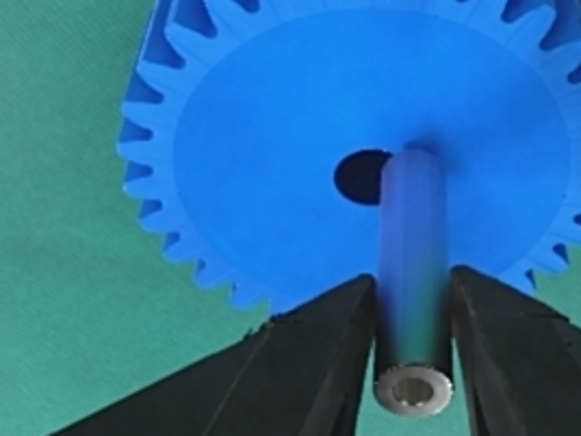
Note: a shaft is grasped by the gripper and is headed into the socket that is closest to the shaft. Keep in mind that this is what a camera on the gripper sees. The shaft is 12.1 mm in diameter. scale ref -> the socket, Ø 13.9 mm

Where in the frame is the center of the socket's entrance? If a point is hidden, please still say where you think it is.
[371, 178]
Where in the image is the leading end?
[413, 174]
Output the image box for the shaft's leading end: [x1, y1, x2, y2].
[381, 148, 445, 199]
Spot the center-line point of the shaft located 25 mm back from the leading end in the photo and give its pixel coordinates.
[413, 263]
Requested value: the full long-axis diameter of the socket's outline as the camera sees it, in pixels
72
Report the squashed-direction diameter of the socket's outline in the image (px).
54
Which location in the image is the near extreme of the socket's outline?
[370, 150]
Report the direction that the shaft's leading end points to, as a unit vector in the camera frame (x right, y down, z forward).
[0.03, -0.62, 0.79]
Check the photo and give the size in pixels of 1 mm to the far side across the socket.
3.9
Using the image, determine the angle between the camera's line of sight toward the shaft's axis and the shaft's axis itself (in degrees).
37
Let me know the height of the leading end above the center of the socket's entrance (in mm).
4.0
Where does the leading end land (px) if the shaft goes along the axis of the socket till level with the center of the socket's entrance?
[413, 160]
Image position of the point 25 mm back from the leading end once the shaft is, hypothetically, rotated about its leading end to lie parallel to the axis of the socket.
[418, 271]
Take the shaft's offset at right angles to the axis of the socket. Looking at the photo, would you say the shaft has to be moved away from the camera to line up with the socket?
Yes
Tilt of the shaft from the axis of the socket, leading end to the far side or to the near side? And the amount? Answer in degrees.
5° to the far side
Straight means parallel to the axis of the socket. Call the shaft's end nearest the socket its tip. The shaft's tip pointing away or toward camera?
away
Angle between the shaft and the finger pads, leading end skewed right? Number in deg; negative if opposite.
0
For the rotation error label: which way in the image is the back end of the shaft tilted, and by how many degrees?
Left, 2°
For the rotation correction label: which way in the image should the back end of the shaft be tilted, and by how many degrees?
Right, 2°
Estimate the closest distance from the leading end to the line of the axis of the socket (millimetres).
9.2
